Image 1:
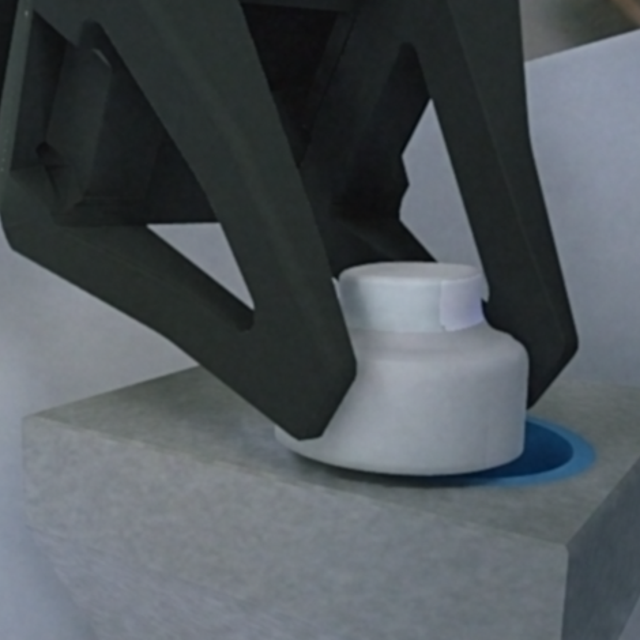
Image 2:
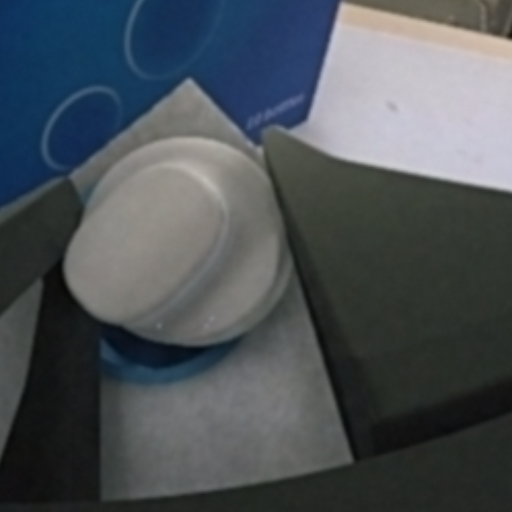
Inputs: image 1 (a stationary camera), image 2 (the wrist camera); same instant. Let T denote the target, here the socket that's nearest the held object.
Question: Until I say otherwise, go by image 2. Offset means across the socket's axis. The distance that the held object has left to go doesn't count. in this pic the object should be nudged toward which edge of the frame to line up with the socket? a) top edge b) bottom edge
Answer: b
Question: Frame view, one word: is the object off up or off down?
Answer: up
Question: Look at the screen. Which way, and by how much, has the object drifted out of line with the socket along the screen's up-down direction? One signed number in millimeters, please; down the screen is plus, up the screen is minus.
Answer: -3.4 mm
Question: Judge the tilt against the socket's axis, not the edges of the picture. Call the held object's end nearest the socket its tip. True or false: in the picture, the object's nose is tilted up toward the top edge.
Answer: True
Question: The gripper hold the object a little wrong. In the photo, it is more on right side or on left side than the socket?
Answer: Right side
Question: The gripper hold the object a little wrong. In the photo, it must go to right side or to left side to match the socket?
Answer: Left side
